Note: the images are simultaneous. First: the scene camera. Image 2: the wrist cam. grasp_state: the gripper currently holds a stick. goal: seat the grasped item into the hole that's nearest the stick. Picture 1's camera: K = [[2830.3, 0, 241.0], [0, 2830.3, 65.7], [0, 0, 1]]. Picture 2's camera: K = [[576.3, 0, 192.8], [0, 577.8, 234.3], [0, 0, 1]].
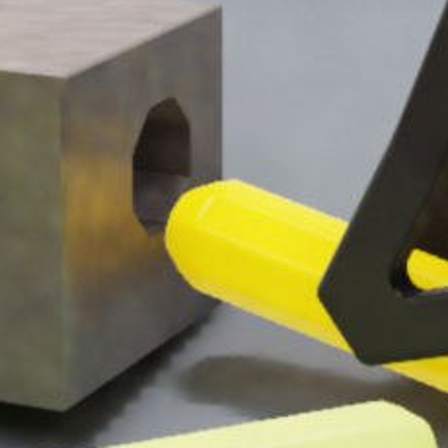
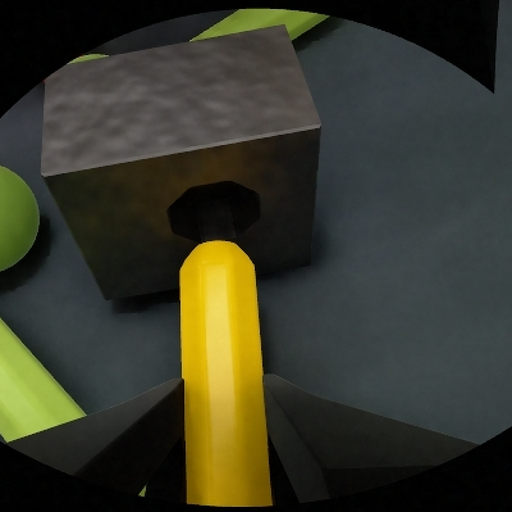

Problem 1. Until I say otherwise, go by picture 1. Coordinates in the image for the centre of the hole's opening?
[161, 166]
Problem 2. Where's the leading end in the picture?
[182, 221]
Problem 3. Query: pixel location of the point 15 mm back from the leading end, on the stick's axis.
[260, 252]
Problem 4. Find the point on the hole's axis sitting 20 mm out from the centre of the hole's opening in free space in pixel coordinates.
[273, 180]
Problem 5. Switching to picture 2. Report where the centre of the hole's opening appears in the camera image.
[214, 213]
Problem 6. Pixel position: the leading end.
[216, 249]
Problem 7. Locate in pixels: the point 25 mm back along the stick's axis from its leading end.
[221, 350]
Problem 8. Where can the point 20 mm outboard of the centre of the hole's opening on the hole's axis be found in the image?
[227, 285]
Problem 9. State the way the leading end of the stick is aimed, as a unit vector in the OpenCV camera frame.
[-0.03, -0.91, 0.42]
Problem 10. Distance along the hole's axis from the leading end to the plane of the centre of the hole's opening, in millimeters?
4 mm
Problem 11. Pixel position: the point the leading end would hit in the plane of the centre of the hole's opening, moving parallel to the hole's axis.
[214, 235]
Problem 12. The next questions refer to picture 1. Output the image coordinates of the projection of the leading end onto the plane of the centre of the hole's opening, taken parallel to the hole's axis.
[159, 218]
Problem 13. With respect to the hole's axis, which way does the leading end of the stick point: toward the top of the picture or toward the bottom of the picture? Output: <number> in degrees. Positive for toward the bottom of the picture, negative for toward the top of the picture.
-13
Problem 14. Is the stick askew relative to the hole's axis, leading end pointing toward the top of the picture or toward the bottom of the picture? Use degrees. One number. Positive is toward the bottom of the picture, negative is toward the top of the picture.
-13
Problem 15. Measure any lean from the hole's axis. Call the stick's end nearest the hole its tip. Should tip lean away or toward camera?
toward
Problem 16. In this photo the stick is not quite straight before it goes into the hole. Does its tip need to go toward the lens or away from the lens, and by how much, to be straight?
Toward the lens, 3°
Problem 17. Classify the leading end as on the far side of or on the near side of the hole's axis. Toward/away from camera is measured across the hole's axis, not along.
far side
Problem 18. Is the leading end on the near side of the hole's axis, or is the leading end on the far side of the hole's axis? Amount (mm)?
2 mm to the far side
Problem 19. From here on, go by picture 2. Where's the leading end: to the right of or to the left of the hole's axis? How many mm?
1 mm left
